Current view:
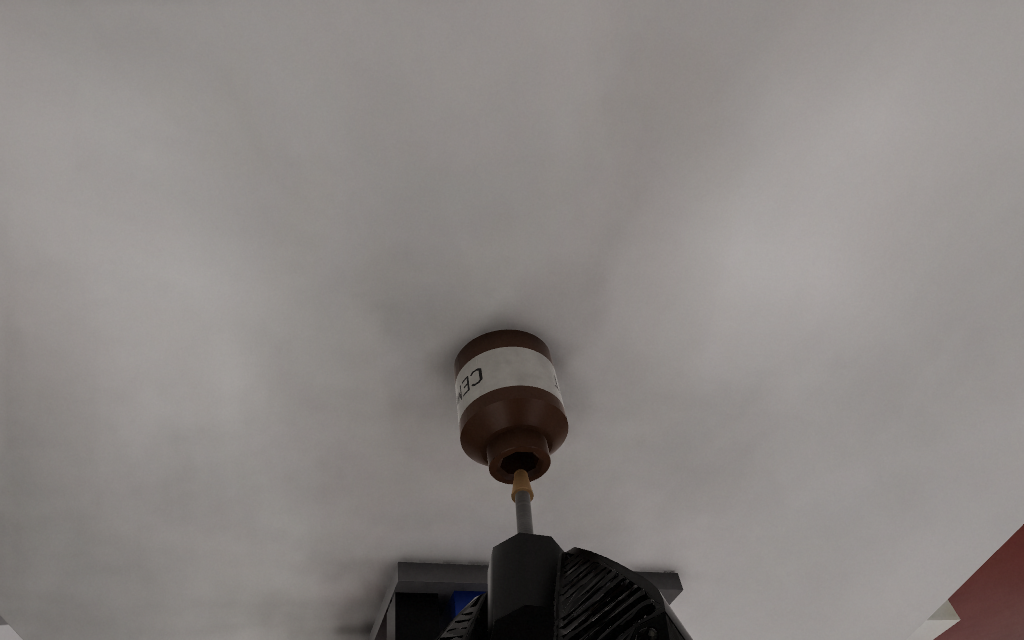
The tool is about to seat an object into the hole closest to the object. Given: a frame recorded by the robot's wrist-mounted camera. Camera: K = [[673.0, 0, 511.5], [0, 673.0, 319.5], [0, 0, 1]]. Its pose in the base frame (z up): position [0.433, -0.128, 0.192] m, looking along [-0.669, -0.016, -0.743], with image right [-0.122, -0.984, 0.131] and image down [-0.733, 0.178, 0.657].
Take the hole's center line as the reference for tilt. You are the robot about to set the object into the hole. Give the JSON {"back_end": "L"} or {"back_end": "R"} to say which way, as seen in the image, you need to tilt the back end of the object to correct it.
{"back_end": "R"}
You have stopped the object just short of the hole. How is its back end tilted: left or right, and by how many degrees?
Left, 3.1°
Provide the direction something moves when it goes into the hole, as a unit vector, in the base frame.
[0.00, 0.00, -1.00]
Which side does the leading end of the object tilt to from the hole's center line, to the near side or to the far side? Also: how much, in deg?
Far side, 18.2°
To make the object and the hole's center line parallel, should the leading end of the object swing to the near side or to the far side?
Near side
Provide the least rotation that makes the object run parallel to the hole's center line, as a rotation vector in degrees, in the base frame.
[3, -18, 0]
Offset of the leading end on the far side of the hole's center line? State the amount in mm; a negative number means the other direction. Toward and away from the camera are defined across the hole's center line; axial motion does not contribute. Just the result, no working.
0
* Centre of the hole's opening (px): (520, 466)
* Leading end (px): (520, 471)
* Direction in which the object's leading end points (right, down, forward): [-0.04, -0.40, 0.91]
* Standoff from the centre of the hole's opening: 3 mm
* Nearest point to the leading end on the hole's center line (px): (521, 472)
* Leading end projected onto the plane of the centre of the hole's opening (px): (519, 465)
